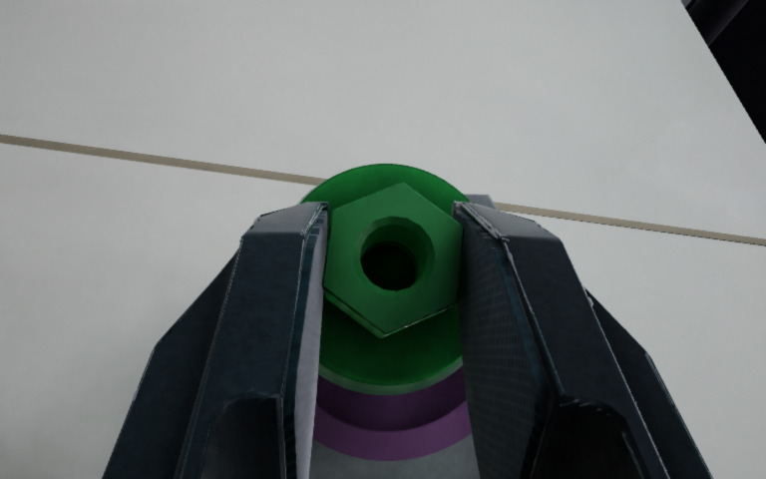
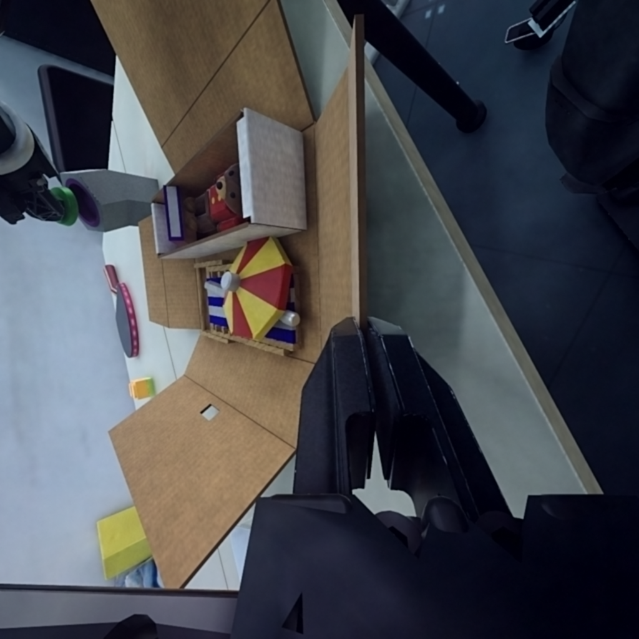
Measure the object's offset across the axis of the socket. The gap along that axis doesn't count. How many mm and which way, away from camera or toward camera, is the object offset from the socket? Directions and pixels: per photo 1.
2 mm away from the camera.
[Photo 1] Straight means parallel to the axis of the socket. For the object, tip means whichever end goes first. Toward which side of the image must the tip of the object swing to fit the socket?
Right
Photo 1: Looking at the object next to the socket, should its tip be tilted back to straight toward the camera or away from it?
Its tip should be tilted back toward the camera.
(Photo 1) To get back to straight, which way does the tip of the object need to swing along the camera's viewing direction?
Toward the camera
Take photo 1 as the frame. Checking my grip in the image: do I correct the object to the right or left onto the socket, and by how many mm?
Left, 2 mm
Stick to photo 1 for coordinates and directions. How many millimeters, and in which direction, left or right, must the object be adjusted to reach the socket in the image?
2 mm, left
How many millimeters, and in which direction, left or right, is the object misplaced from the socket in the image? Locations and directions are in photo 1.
2 mm, right
